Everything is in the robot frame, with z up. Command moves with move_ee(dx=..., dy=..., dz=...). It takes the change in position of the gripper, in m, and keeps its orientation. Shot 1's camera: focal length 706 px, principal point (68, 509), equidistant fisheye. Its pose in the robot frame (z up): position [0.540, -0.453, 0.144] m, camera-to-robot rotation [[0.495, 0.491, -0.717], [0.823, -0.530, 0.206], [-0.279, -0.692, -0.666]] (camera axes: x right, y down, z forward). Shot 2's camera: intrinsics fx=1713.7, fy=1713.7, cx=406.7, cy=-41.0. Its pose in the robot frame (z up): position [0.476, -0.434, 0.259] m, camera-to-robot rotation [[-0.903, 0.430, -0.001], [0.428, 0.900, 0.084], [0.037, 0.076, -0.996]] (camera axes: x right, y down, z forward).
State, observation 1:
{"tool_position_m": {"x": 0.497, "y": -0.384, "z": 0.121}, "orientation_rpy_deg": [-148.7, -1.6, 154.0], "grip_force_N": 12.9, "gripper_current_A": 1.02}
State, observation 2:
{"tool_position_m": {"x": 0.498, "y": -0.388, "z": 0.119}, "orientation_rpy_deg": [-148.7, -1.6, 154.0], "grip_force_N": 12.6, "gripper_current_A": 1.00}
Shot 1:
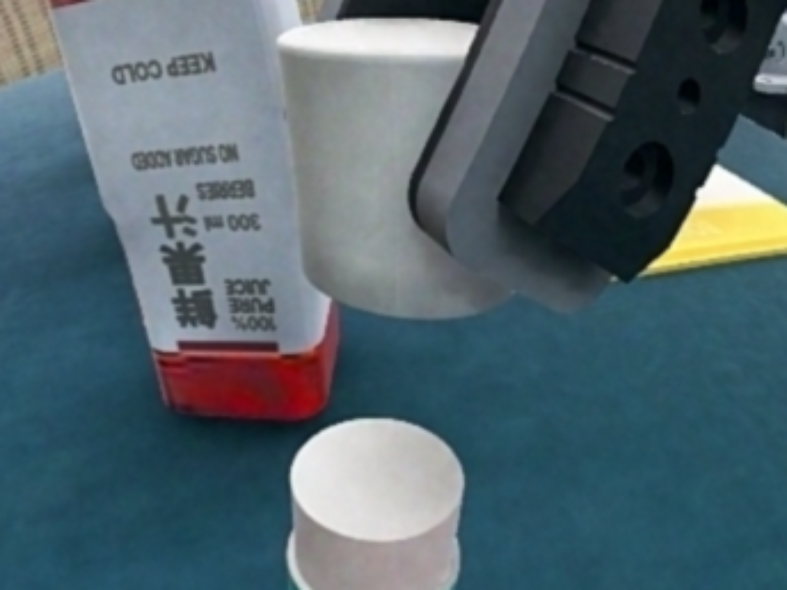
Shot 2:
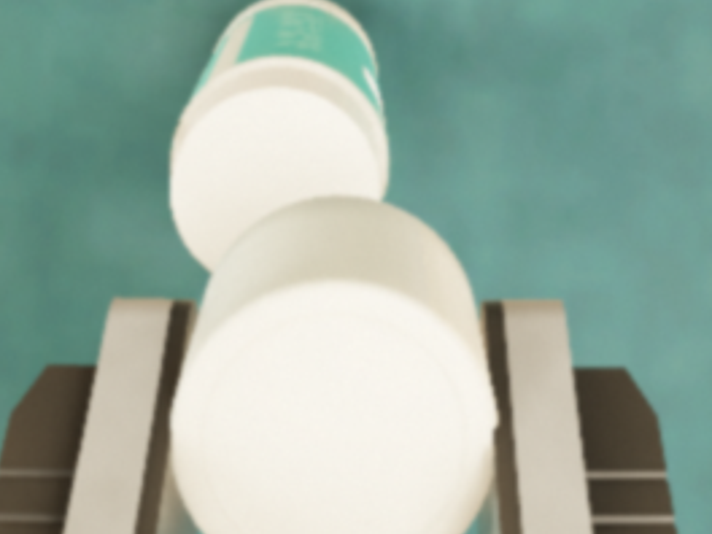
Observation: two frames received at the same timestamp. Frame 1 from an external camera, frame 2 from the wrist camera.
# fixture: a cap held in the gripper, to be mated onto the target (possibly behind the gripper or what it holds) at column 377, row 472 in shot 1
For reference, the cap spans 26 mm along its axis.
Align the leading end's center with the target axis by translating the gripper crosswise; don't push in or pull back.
move_ee(dx=0.003, dy=-0.010, dz=0.000)
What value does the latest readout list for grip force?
12.6 N
